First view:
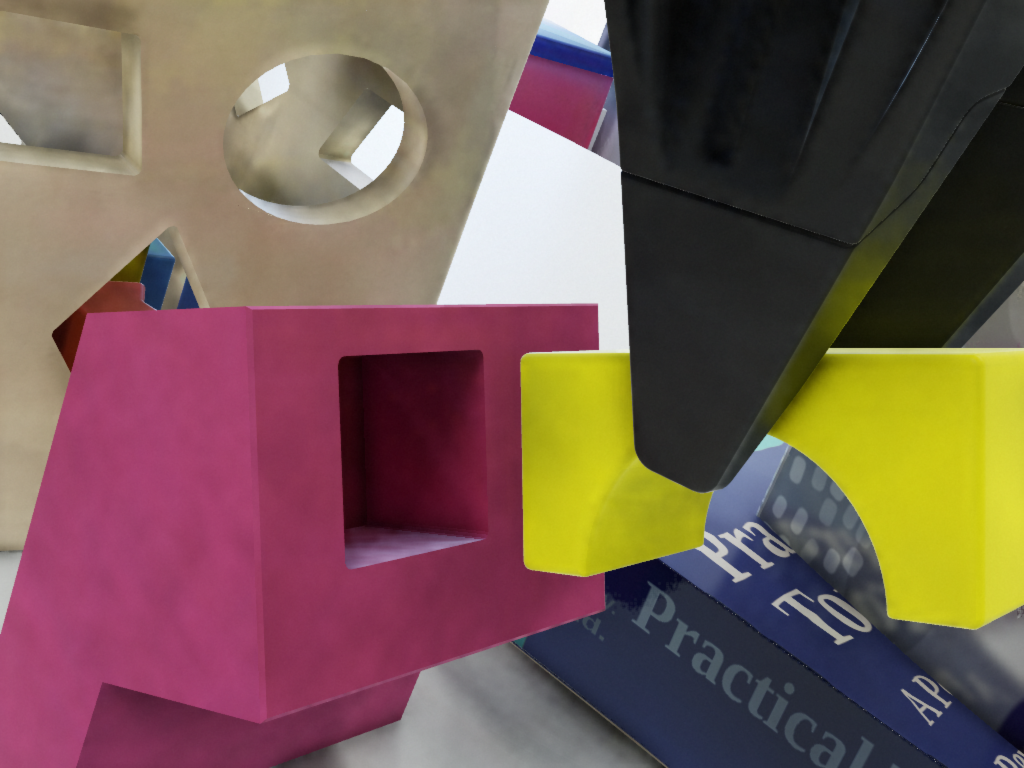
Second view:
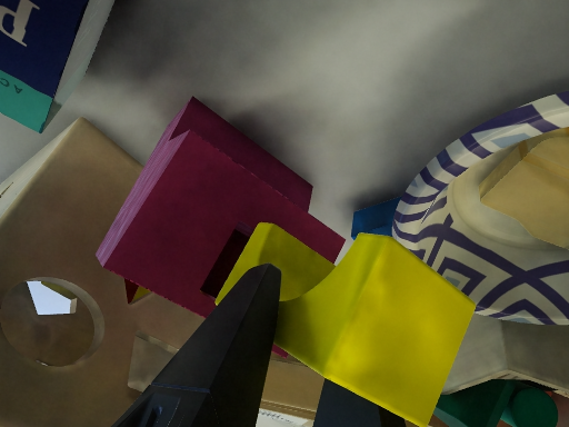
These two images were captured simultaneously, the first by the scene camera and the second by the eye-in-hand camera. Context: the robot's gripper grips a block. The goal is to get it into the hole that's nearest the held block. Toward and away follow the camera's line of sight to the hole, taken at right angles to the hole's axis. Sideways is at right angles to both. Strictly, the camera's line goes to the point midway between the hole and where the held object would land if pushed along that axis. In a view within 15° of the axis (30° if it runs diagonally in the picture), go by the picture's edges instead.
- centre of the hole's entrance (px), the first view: (418, 453)
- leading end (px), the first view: (585, 452)
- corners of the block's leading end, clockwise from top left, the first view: (516, 352), (644, 348), (645, 539), (519, 570)
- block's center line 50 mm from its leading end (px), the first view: (939, 475)
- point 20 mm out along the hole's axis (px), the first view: (523, 459)
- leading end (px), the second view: (272, 283)
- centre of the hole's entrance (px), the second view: (252, 274)
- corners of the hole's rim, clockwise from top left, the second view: (239, 219), (301, 259), (265, 327), (198, 292)
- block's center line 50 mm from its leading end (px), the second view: (377, 323)
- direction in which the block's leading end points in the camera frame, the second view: [-0.47, -0.03, 0.88]
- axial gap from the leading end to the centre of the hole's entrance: 27 mm
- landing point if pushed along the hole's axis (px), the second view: (241, 270)
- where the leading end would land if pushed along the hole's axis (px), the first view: (441, 445)

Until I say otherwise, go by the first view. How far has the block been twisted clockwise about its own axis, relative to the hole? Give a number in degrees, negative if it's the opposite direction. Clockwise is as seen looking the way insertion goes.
+1

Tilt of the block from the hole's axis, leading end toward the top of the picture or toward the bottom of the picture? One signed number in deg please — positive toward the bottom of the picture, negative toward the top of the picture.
-1

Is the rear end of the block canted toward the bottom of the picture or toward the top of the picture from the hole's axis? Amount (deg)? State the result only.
down, 1°

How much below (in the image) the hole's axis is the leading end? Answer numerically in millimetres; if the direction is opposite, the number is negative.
-1

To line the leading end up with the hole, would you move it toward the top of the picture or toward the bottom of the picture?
down

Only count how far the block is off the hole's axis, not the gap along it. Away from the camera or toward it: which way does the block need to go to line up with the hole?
toward

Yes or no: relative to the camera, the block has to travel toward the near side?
Yes

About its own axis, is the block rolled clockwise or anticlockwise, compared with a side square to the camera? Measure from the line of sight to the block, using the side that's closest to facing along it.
anticlockwise
